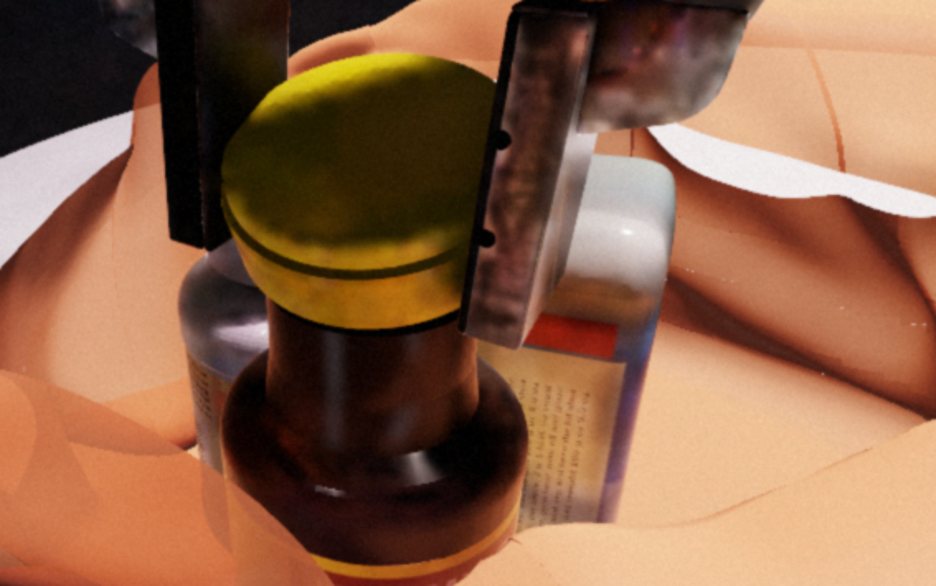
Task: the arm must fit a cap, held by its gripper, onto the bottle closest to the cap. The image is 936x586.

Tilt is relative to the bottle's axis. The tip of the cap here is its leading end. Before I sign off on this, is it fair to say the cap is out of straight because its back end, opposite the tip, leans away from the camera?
No
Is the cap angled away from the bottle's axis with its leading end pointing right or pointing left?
Right
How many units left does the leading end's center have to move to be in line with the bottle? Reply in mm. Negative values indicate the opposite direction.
0.5
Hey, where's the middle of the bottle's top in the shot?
(371, 278)
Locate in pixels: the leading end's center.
(375, 216)
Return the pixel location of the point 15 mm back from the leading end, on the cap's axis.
(366, 132)
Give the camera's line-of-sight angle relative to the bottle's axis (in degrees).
61°
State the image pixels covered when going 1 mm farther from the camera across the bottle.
3.3
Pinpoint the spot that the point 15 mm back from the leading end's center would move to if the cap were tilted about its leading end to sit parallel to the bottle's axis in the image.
(378, 112)
